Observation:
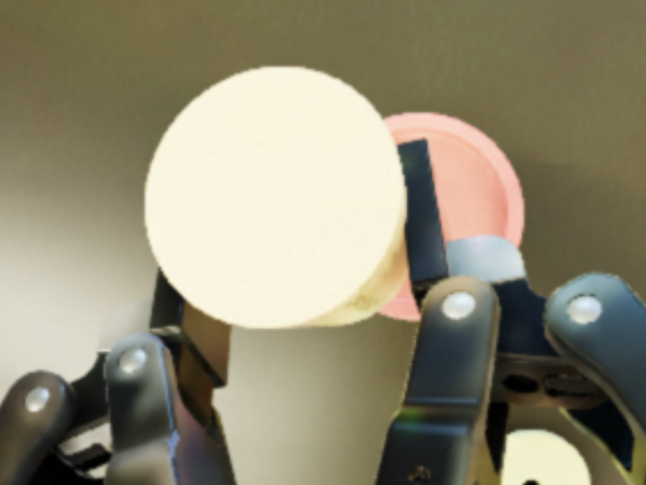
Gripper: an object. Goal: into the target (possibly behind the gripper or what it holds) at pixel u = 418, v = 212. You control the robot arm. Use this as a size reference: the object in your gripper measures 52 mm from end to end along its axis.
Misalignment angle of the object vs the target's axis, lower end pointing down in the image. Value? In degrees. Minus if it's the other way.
2

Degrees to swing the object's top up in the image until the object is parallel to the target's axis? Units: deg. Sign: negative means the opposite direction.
-2

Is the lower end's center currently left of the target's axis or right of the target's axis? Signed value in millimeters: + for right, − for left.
-19

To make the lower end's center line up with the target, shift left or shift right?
Right

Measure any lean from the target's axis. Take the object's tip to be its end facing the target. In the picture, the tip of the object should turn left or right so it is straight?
left

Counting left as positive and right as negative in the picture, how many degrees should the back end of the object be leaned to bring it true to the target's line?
-5°

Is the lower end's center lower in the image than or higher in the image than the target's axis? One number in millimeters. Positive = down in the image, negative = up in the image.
10
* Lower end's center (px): (335, 245)
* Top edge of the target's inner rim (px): (415, 126)
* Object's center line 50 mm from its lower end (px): (270, 194)
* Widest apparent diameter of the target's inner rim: 179 px
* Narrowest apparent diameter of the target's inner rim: 174 px
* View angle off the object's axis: 16°
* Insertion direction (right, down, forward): [0.13, 0.33, 0.93]
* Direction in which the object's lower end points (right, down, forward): [0.21, 0.35, 0.91]

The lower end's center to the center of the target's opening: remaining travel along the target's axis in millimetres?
Can't tell exactly from nearly end-on: roughly 12 to 33 mm. A look from the side would help.
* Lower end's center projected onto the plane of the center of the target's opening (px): (344, 255)
